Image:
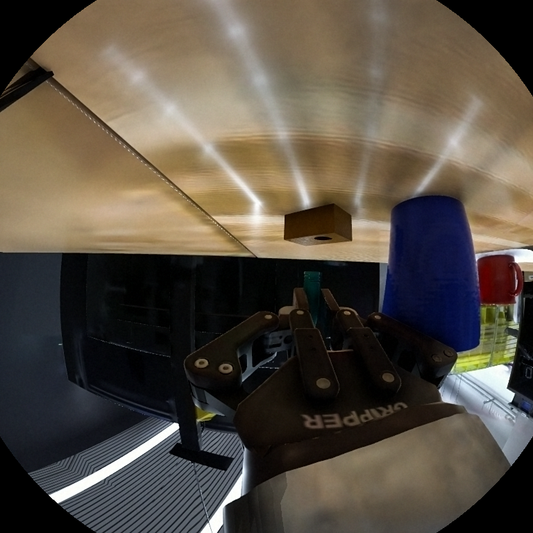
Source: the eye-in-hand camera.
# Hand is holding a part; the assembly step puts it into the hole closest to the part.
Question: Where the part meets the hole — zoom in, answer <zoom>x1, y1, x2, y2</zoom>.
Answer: <zoom>240, 210, 380, 350</zoom>
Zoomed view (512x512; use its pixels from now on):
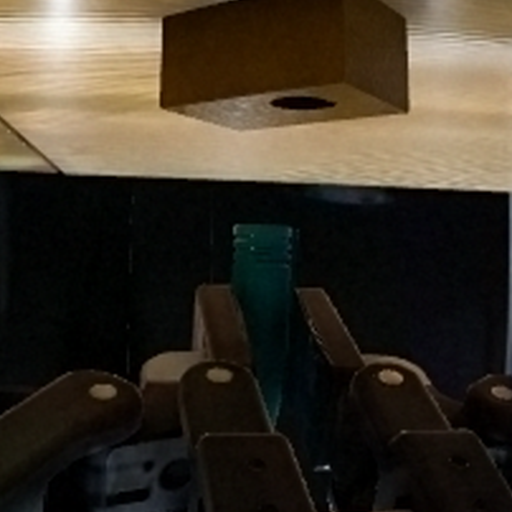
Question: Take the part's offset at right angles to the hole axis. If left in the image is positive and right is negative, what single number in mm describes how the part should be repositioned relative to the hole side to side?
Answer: -7.4 mm
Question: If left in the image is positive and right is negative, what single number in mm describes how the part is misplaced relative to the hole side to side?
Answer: +7.4 mm
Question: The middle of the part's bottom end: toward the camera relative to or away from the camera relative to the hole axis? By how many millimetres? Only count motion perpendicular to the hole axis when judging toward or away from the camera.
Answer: Unclear from this view: probably between 3.0 mm toward and 7.0 mm away. A closer look or another angle would help.
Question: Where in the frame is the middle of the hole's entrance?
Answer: (303, 103)
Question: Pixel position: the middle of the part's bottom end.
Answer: (266, 225)
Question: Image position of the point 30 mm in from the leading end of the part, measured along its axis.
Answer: (258, 368)
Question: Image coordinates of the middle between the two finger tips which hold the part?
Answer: (257, 323)
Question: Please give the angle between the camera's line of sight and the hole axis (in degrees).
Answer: 77 degrees
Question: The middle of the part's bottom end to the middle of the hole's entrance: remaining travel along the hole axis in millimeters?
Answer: 25.8 mm
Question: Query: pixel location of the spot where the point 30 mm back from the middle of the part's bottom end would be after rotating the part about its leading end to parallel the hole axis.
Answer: (259, 369)
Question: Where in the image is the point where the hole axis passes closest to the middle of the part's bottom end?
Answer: (301, 225)
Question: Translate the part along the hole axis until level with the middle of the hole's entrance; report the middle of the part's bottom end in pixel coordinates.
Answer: (268, 103)
